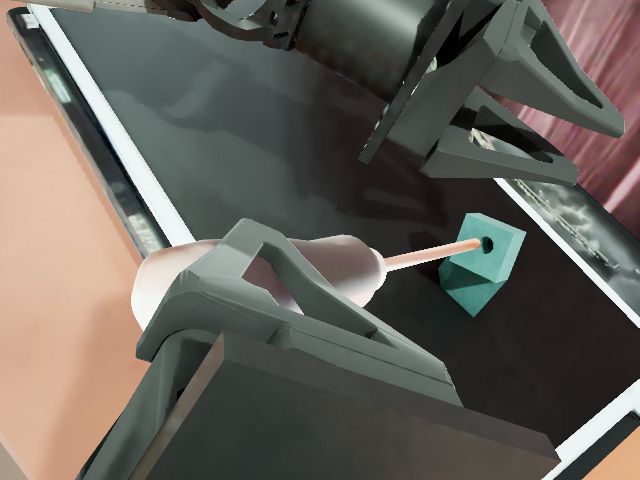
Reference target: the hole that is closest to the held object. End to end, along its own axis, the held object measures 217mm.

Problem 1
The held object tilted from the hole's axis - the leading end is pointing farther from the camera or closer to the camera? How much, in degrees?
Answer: farther, 1°
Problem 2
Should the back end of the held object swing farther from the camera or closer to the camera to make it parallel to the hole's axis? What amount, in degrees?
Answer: farther, 1°
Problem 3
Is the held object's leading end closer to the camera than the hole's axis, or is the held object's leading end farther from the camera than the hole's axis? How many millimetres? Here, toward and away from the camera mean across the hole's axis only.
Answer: farther, 3.4 mm
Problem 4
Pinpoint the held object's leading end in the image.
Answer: (475, 243)
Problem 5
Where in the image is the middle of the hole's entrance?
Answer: (485, 245)
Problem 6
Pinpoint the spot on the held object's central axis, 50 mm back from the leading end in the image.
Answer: (433, 250)
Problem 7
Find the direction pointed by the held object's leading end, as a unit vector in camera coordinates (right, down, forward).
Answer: [0.61, -0.06, 0.79]
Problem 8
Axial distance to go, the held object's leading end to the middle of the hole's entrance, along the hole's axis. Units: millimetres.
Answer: 4.9 mm
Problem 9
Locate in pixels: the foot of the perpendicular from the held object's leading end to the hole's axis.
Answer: (481, 245)
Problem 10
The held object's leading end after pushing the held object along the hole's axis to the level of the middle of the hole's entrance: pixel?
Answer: (479, 243)
